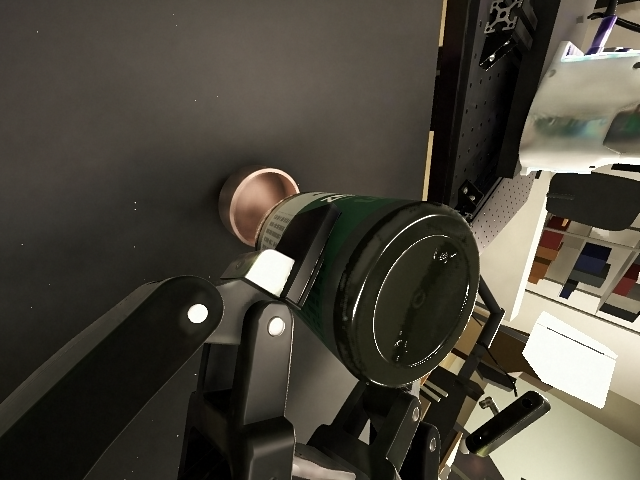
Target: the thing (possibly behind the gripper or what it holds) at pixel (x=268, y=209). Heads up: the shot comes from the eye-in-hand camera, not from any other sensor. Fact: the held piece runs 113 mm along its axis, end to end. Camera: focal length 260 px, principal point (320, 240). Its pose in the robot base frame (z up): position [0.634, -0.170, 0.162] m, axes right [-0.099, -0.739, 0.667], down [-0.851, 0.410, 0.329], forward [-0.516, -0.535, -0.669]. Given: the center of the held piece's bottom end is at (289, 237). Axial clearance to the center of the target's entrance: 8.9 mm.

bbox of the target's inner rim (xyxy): [233, 172, 298, 244]
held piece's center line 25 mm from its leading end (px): (305, 244)
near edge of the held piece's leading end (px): (258, 222)
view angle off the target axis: 35 degrees
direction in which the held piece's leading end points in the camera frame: [-0.49, -0.19, 0.85]
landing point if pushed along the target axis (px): (281, 233)
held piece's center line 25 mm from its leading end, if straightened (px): (312, 249)
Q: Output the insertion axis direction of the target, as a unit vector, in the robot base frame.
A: [0.00, 0.00, -1.00]
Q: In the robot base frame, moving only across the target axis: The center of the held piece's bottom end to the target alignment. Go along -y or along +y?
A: +y
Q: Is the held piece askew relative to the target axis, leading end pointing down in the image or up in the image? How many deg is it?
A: 2 degrees down
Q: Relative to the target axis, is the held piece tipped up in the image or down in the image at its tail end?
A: up
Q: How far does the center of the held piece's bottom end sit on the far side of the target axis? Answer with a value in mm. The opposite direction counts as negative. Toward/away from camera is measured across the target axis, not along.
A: 18.7
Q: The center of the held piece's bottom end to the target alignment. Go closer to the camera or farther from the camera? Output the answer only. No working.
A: closer
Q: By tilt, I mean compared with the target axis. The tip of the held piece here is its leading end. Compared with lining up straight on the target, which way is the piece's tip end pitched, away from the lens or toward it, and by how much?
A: Away from the lens, 16°
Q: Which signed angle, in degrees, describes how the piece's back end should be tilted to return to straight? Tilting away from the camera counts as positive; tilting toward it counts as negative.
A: +16°
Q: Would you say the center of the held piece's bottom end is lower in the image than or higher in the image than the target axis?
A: lower
